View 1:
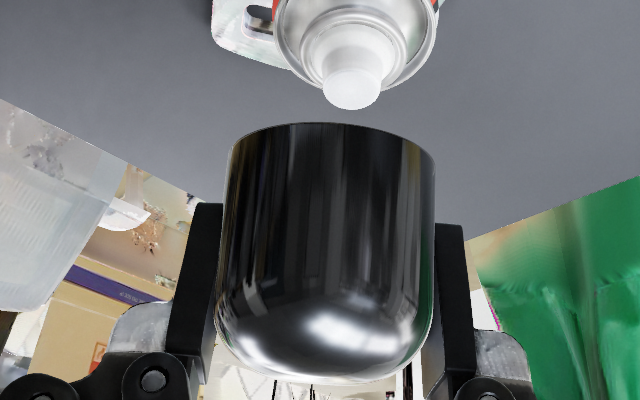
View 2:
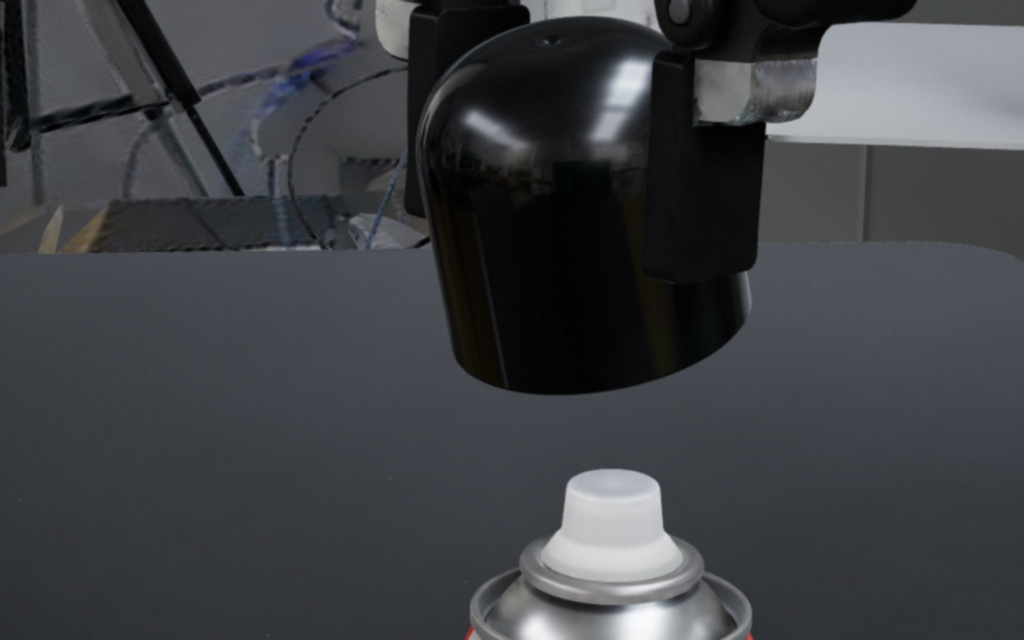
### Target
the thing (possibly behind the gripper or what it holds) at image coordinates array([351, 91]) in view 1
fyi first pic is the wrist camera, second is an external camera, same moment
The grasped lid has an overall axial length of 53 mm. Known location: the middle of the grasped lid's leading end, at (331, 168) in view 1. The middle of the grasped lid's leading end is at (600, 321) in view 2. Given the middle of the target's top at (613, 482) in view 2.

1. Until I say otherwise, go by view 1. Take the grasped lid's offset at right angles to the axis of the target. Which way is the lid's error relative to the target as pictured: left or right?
Left
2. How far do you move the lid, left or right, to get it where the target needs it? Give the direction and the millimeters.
4.2 mm right
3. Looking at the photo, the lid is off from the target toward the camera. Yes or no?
Yes
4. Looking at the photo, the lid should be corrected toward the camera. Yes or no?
No
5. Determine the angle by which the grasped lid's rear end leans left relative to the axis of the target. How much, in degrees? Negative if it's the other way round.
1
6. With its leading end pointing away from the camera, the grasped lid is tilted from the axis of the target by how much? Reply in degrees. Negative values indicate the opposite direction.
-15
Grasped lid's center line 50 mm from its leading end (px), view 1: (316, 371)
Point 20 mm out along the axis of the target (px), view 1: (348, 145)
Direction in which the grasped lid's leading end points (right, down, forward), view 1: [0.07, -0.94, 0.32]
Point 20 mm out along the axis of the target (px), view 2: (615, 373)
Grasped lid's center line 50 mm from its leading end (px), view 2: (553, 55)
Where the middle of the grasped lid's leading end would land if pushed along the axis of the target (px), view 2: (597, 476)
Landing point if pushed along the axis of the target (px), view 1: (336, 88)
